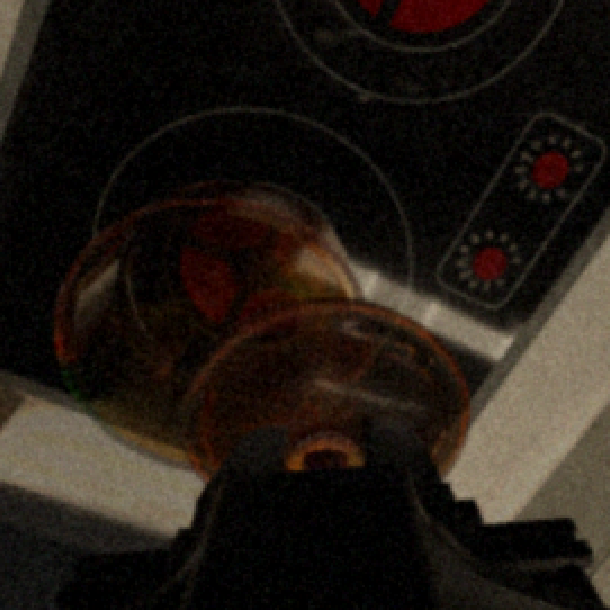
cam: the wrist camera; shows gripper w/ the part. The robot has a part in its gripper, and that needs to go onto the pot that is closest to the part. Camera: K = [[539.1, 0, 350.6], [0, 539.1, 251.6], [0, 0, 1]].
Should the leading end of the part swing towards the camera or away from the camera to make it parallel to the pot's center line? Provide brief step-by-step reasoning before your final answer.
If it were straight, the part would be seen about 38° from end-on
It's seen about 41° from end-on
Its rear end leans 41 - 38 = 3° away from the camera, so its leading end points towards the camera
Final answer: Away
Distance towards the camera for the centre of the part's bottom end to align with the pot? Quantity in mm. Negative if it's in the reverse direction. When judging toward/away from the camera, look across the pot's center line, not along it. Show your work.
Leading end at [326, 422], pot at [218, 347]
Gap along the axis ≈ 5.5 mm
Pushed straight on, it lands at [326, 411]
Its miss has a component of 49.8 px away from the camera
Scale that way ≈ 2.94 px/mm
Offset = 49.8 / 2.94 = 16.9 mm
Final answer: 16.9
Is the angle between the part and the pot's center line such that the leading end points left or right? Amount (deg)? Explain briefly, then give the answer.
Leading end at [326, 422]
10 mm back along its center line: [327, 448]
If it were straight, that would be at [326, 446]
The difference has a component of 0.6 px right
At about 3.65 px/mm, that's 0.6 / 3.65 = 0.2 mm
Its rear end leans asin(0.2 / 10) = 1° that way, so its leading end points left
Final answer: 1° left
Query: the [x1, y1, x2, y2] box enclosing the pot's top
[61, 202, 367, 466]
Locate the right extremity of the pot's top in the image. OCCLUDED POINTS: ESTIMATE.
[366, 366]
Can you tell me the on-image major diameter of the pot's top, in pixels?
307
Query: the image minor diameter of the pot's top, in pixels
262
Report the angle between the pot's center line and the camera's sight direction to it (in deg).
32
